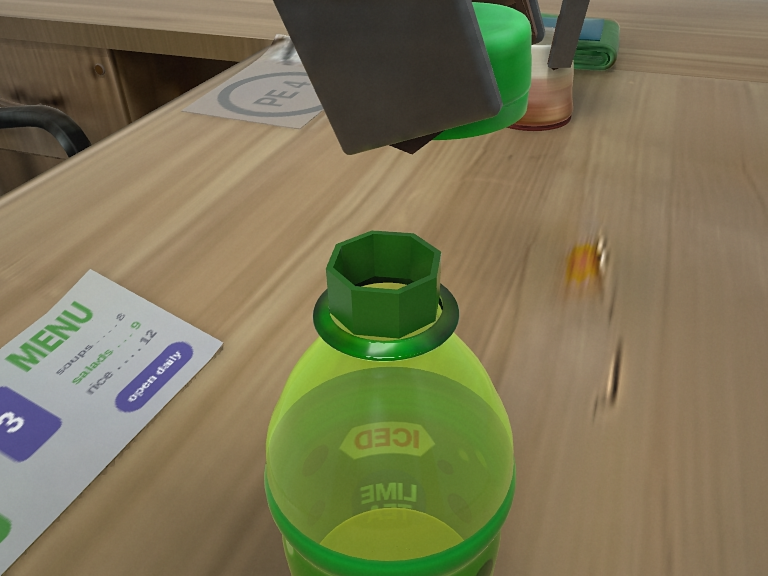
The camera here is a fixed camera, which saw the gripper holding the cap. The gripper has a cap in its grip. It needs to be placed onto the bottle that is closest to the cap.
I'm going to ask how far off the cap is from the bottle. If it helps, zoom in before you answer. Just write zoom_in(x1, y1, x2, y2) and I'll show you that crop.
zoom_in(210, 0, 630, 420)
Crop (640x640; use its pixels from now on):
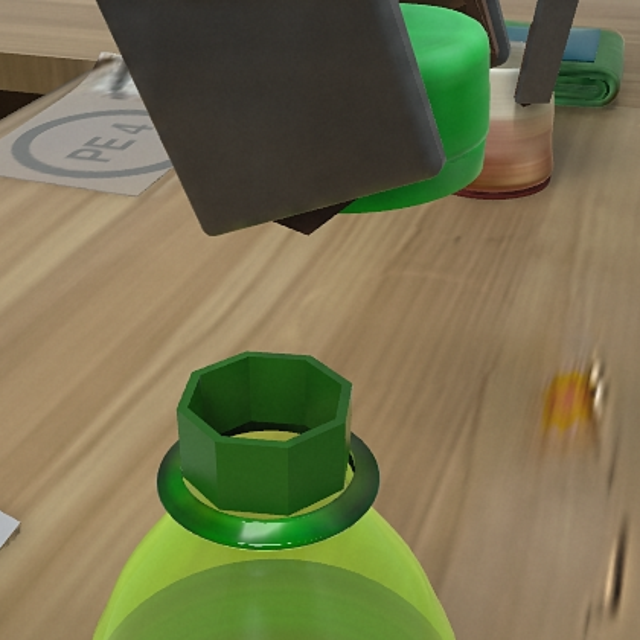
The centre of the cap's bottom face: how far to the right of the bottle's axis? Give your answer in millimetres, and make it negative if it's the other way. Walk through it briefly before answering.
Bottom at (359, 165), bottle at (266, 395)
Gap along the axis ≈ 32.1 mm
Pushed straight on, it lands at (352, 391)
Its miss has a component of 86.0 px to the right
Scale that way ≈ 7.27 px/mm
Offset = 86.0 / 7.27 = 11.8 mm
Answer: 11.8
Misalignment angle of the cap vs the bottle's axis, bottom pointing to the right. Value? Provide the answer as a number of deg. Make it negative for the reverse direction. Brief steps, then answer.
Bottom at (359, 165)
10 mm back along its center line: (356, 80)
If it were straight, that would be at (362, 79)
The difference has a component of 5.3 px to the left
At about 8.81 px/mm, that's 5.3 / 8.81 = 0.6 mm
Its top leans asin(0.6 / 10) = 3° that way, so its bottom points to the right
Answer: 3
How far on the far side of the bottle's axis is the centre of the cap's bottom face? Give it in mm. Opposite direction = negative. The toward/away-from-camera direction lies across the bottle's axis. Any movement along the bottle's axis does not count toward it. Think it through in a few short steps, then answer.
Bottom at (359, 165), bottle at (266, 395)
Gap along the axis ≈ 32.1 mm
Pushed straight on, it lands at (352, 391)
Its miss has a component of 4.5 px further from the camera
Scale that way ≈ 3.96 px/mm
Offset = 4.5 / 3.96 = 1.1 mm
Answer: 1.1
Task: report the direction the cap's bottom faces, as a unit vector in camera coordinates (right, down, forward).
[0.08, 0.82, 0.57]
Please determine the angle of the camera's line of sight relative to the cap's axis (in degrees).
70°
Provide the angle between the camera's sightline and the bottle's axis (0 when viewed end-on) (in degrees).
57°
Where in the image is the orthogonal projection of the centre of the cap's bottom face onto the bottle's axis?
(260, 169)
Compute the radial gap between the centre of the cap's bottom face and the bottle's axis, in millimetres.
11.9 mm
